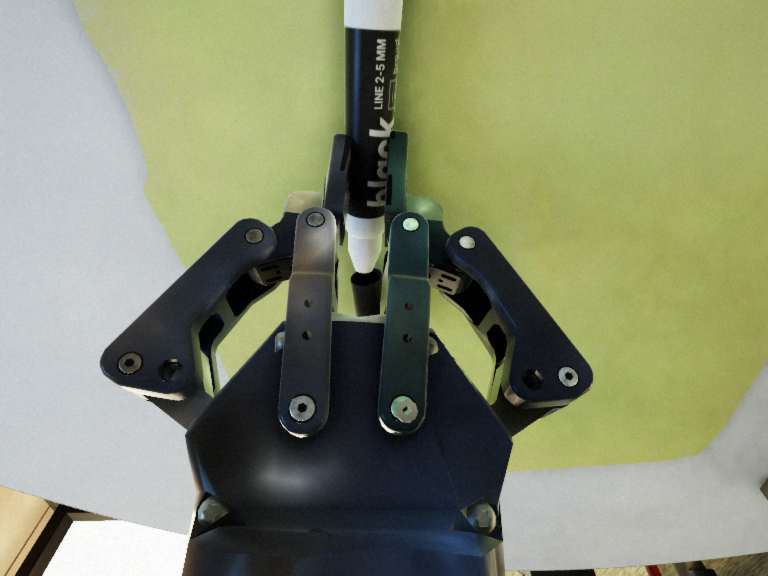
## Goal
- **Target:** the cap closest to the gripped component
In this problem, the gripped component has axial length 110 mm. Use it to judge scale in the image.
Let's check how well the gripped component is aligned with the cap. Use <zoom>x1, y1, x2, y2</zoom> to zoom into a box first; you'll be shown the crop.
<zoom>260, 170, 440, 350</zoom>
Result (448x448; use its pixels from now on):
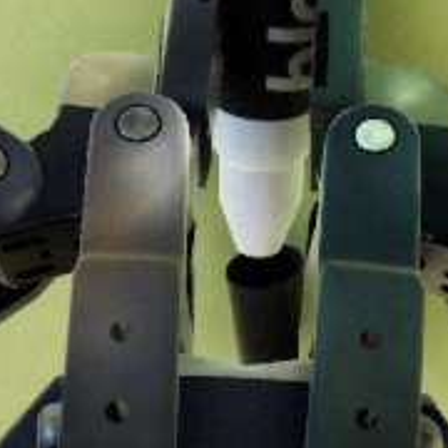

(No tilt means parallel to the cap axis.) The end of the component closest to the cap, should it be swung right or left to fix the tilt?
It should be swung right.

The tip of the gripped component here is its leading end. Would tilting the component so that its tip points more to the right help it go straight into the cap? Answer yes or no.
yes

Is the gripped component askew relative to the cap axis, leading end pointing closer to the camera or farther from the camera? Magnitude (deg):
2.6° farther

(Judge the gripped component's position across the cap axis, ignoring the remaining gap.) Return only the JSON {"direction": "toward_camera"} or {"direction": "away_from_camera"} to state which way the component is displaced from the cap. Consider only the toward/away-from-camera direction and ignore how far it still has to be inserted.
{"direction": "toward_camera"}

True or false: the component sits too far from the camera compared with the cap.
False
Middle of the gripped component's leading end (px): (258, 245)
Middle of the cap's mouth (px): (264, 266)
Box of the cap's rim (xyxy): [226, 245, 303, 289]
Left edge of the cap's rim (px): (225, 275)
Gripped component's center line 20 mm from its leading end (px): (262, 145)
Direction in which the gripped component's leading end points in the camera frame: [-0.06, 0.82, 0.57]
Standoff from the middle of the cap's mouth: 6.0 mm
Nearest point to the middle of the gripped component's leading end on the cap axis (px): (258, 238)
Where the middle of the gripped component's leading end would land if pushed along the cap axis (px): (264, 272)
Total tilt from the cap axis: 13.0°
